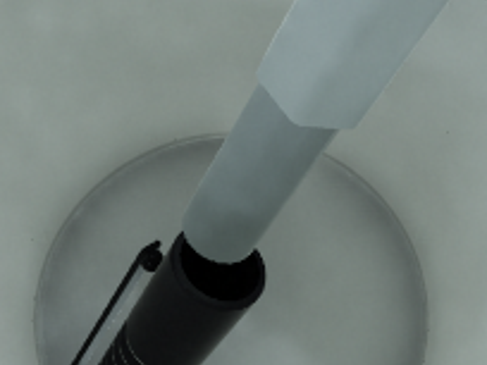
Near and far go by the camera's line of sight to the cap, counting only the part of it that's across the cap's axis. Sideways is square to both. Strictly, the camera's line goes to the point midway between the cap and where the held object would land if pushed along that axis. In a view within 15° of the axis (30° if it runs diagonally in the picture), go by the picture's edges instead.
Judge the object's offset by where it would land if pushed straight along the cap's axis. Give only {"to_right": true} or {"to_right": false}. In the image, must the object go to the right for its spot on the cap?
{"to_right": true}
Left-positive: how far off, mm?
2.4 mm
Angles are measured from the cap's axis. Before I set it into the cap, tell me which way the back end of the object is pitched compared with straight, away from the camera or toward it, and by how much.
Toward the camera by 4.3°
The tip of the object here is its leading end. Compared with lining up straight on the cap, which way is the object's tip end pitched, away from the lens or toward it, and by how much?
Away from the lens, 4.3°
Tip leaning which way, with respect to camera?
Away from the camera.
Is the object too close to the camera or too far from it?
Too close
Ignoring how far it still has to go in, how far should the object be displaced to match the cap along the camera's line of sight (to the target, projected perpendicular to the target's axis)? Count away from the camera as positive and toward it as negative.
+3.7 mm
